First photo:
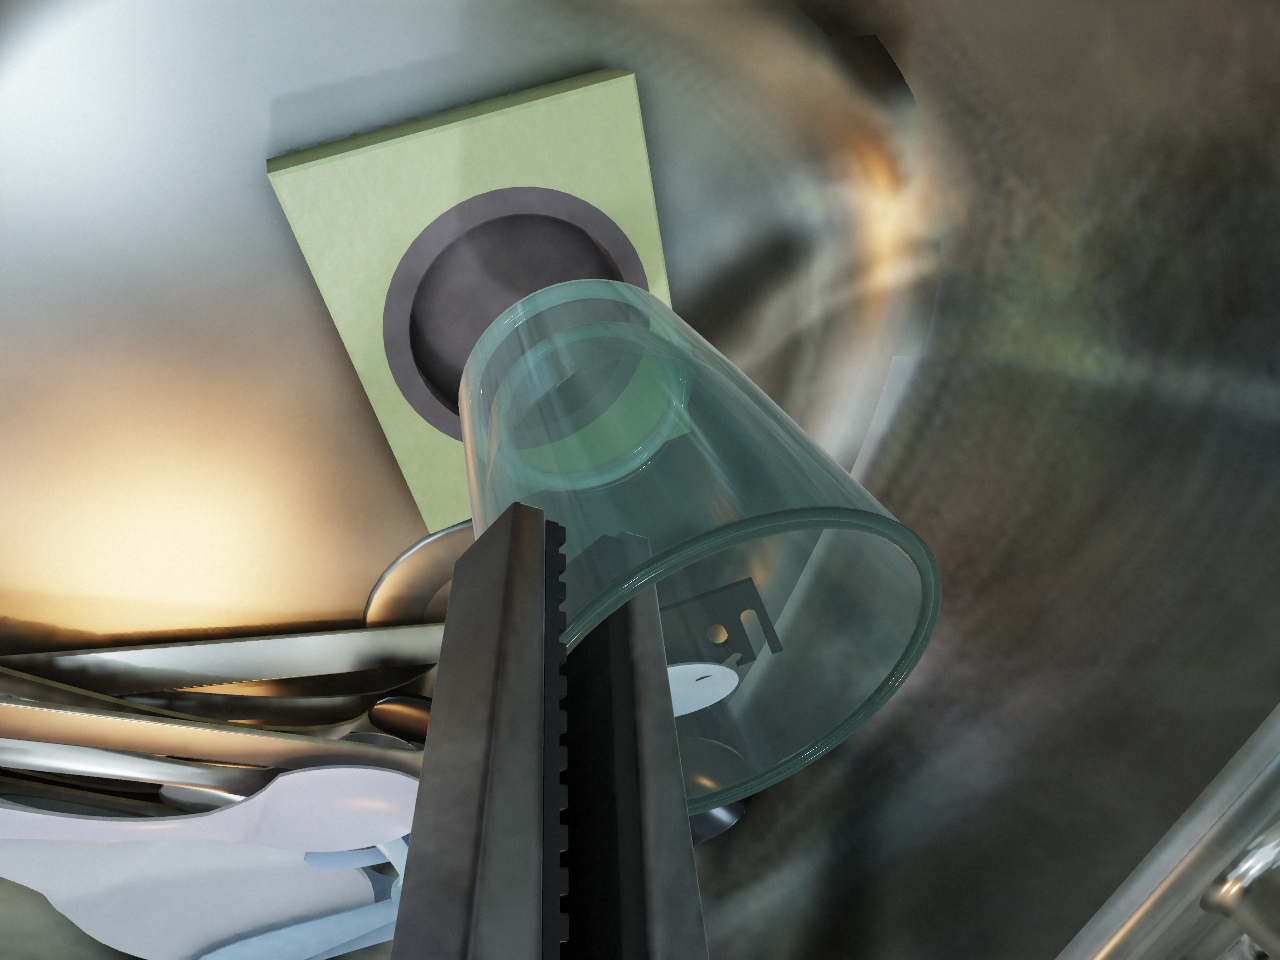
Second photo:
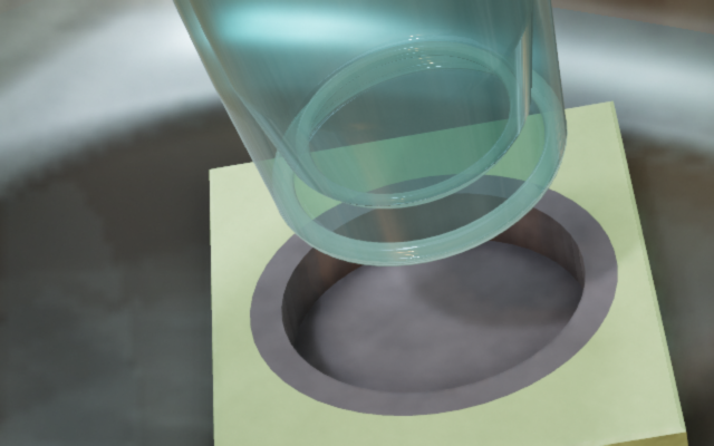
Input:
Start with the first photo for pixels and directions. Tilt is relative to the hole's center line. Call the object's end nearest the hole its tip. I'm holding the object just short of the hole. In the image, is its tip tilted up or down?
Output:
Up

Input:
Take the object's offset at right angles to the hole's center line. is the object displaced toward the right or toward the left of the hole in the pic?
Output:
toward the right

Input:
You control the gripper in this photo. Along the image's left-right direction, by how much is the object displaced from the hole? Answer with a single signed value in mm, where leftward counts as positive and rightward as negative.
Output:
-3.4 mm

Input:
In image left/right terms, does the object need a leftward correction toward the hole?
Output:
Yes

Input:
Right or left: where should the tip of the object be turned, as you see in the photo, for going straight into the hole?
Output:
left

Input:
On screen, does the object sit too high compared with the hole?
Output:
No

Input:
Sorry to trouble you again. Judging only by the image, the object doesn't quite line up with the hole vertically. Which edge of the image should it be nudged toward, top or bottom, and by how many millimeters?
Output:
Top, 2.8 mm
